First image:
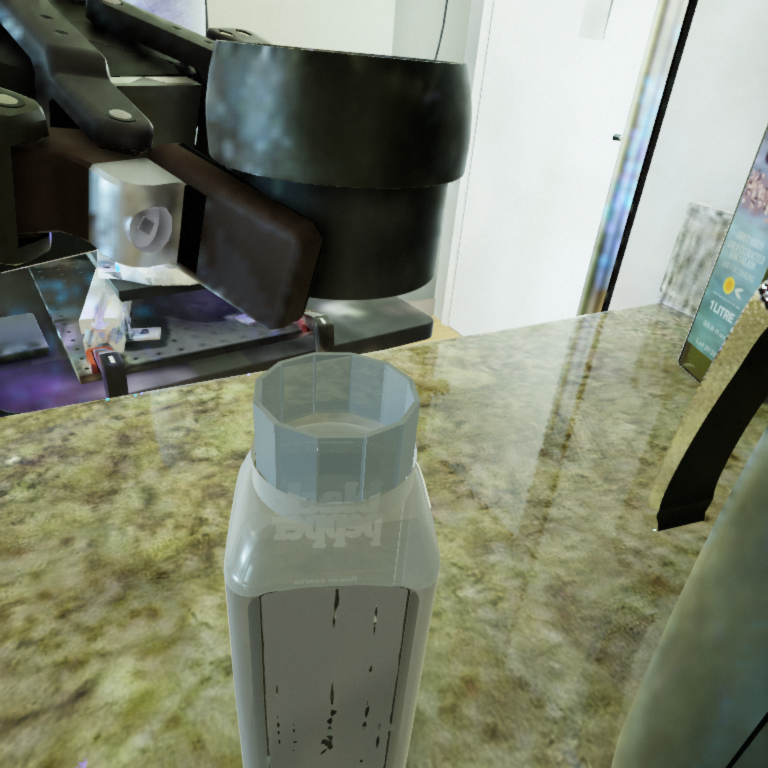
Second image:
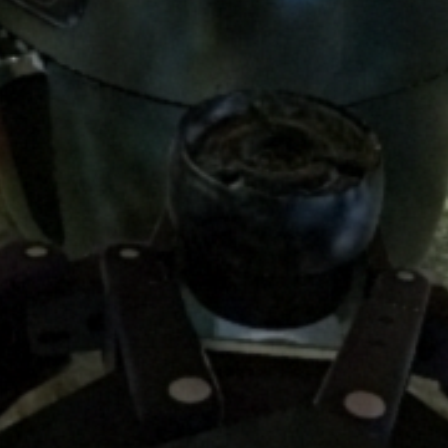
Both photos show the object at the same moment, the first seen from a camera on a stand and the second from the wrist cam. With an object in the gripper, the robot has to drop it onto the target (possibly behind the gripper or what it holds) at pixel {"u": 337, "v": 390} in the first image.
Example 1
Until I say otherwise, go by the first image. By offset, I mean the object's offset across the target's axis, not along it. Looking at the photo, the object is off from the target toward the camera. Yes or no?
No
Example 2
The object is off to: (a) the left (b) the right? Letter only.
a
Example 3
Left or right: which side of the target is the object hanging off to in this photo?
left
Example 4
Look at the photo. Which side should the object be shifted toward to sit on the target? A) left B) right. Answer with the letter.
B
